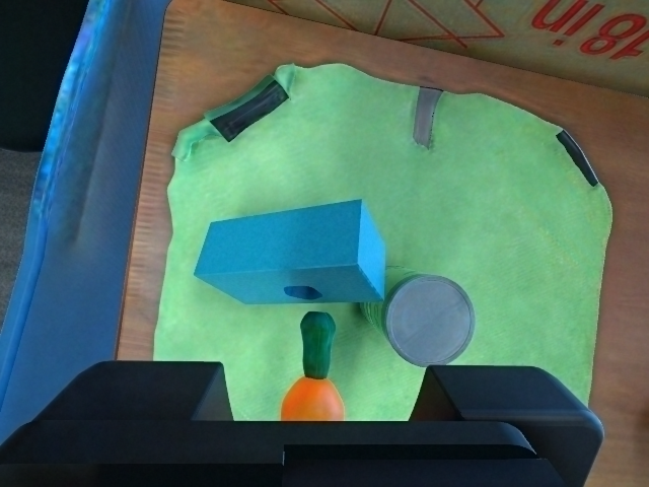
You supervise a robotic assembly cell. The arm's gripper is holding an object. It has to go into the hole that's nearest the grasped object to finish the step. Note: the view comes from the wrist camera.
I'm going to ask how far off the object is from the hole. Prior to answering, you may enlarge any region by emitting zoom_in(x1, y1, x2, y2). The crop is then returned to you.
zoom_in(220, 250, 430, 460)
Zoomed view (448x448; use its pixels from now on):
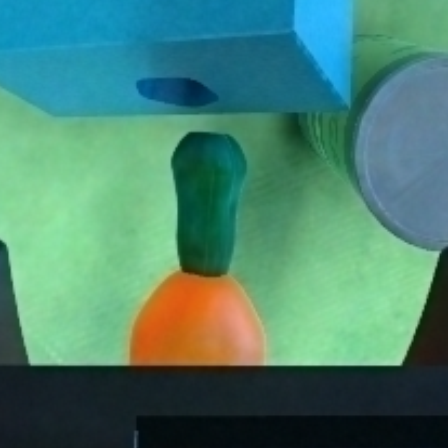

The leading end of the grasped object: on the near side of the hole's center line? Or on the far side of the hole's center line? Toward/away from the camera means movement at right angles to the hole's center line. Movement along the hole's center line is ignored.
Far side

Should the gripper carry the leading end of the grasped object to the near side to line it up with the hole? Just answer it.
Yes

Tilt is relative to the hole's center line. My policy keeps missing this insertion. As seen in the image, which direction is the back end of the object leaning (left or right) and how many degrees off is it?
Right, 4.6 degrees

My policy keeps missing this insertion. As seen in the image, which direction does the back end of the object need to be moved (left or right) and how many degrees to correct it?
Left, 4.6 degrees

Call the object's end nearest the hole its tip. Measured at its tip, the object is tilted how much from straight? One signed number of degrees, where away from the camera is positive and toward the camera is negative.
-15.3°

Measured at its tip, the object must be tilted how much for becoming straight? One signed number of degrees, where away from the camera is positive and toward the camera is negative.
+15.3°
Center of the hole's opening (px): [177, 92]
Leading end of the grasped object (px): [209, 131]
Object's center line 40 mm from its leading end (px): [199, 321]
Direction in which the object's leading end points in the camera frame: [0.05, -0.97, 0.22]
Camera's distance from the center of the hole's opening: 15.2 cm
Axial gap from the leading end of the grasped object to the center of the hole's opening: 6 mm
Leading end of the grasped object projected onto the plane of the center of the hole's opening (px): [212, 107]
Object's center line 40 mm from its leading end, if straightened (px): [185, 326]
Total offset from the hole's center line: 11 mm
